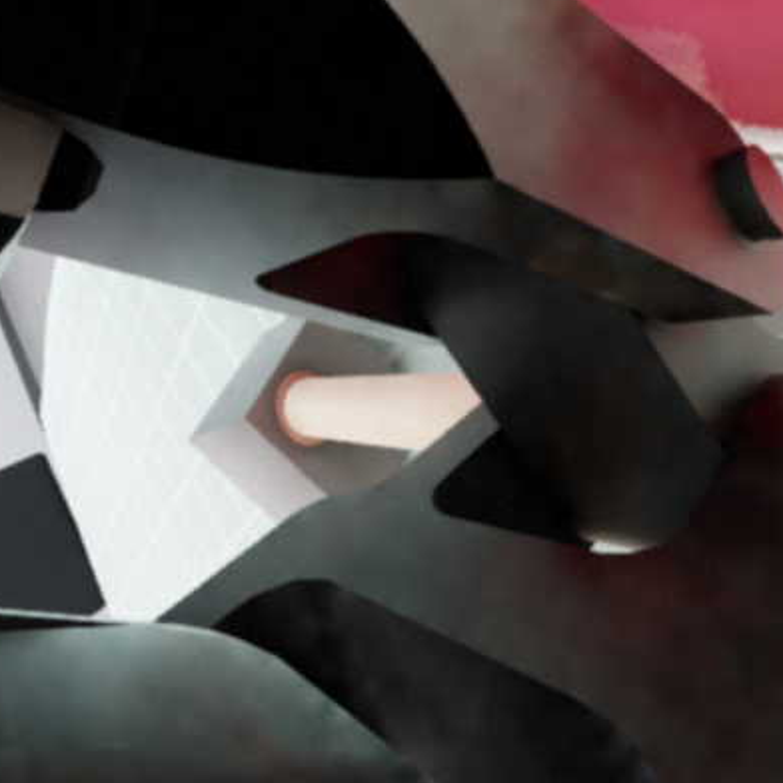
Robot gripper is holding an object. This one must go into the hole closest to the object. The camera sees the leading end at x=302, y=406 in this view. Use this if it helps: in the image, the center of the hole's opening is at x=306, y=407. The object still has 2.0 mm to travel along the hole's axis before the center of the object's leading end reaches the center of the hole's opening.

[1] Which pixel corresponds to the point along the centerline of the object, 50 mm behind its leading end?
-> x=422, y=411
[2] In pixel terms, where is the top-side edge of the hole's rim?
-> x=297, y=379
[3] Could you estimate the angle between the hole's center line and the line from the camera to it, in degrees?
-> 35°
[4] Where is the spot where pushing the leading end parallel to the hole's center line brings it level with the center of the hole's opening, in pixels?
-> x=298, y=407
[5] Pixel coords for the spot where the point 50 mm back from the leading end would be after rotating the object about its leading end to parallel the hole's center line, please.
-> x=419, y=363
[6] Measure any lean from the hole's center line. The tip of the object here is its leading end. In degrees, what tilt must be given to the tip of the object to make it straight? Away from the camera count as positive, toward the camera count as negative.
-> -4°
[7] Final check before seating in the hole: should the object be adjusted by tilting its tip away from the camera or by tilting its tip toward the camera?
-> It should be adjusted by tilting its tip 4° toward the camera.
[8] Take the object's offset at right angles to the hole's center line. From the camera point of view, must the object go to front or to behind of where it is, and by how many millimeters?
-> To behind, 3 mm
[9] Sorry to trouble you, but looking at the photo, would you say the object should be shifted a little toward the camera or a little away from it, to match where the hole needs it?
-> away
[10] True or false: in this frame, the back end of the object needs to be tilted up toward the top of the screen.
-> True
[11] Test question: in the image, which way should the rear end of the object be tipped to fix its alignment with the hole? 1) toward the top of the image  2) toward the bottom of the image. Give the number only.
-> 1
